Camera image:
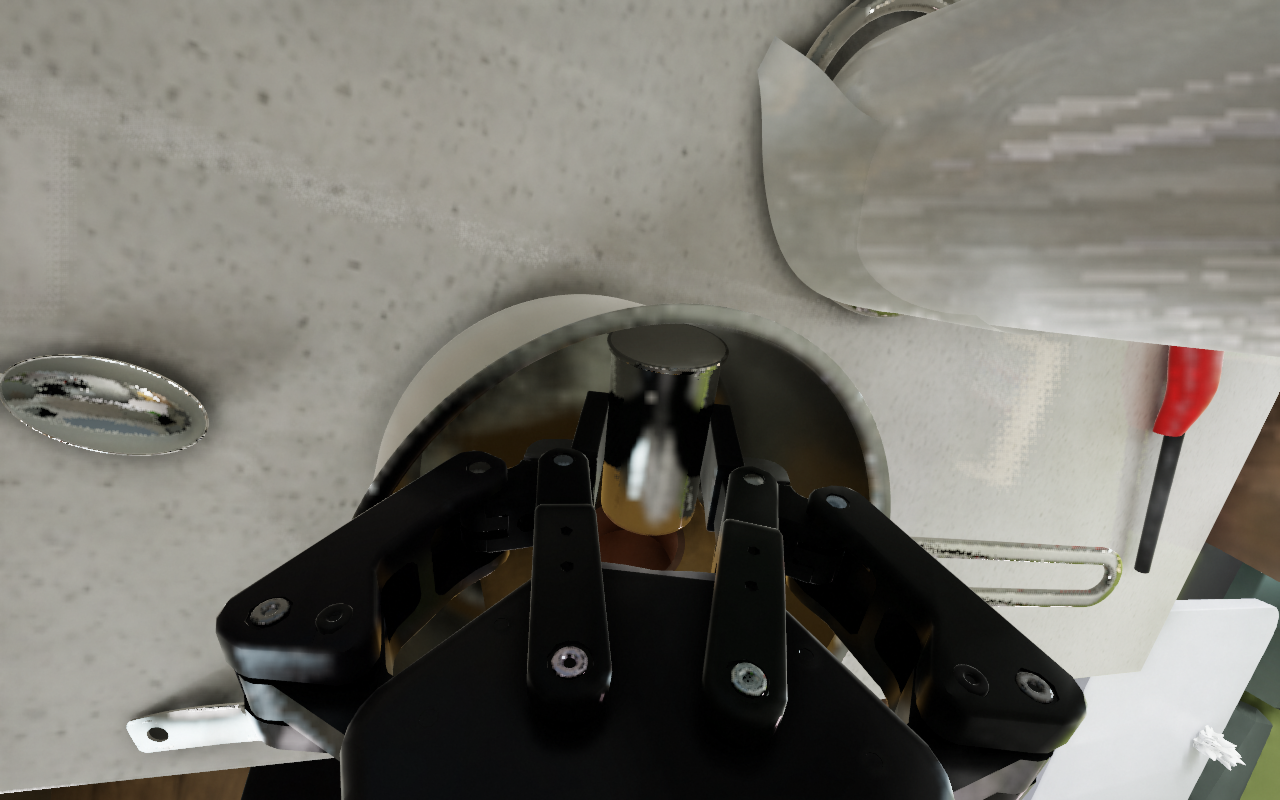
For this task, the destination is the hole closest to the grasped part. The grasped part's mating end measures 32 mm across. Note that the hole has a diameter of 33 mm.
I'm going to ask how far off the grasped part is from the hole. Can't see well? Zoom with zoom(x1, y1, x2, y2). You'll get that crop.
zoom(440, 240, 800, 600)
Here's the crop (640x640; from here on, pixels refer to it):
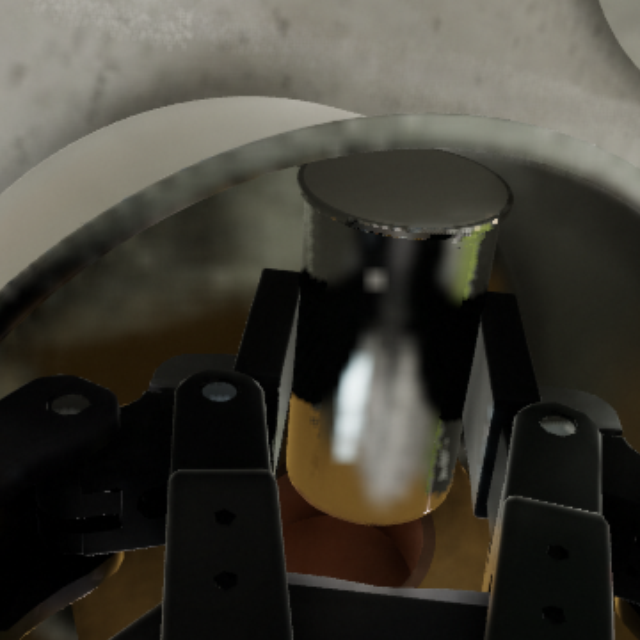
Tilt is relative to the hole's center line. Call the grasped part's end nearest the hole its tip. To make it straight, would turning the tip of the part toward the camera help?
No
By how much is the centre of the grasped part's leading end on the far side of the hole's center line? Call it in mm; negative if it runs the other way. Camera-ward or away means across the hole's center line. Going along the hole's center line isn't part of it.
8.3
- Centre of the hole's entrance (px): (337, 530)
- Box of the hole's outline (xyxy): [250, 461, 422, 608]
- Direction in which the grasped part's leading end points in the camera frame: [-0.09, 0.87, 0.49]
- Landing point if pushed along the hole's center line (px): (365, 497)
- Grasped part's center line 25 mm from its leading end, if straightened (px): (380, 381)
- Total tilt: 12 degrees
